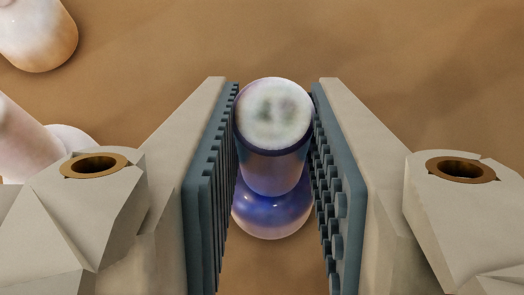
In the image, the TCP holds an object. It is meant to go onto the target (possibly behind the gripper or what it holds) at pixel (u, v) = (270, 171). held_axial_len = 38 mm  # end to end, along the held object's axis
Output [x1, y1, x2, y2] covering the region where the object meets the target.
[180, 70, 360, 250]
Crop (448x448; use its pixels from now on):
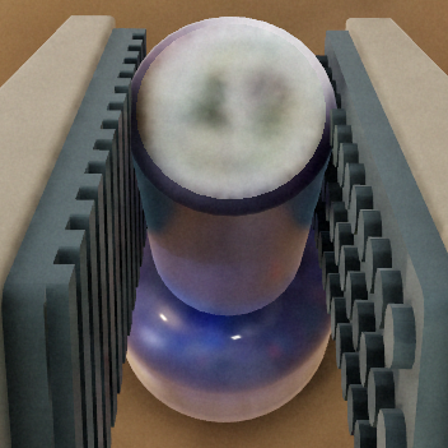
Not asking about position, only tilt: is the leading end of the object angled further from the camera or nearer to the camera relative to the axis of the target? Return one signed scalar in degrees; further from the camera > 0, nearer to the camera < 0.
1
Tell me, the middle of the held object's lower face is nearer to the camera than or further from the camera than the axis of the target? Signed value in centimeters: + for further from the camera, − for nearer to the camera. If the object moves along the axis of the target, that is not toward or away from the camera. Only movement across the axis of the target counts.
0.0
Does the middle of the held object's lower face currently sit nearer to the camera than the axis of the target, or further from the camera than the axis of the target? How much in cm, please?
0.0 cm
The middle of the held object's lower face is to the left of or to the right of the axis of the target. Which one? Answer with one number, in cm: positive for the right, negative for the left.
0.0
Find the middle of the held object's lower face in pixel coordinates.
(227, 243)
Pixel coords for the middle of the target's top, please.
(224, 253)
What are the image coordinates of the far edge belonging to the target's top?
(224, 179)
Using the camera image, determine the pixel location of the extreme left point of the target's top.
(145, 252)
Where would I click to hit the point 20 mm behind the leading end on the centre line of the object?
(228, 183)
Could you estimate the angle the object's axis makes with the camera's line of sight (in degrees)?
16
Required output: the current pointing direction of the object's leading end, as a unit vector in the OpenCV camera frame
[0.01, 0.32, 0.95]
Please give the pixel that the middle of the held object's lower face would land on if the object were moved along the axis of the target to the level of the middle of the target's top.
(227, 257)
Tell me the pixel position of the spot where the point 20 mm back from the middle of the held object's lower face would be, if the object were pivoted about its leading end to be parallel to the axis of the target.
(227, 179)
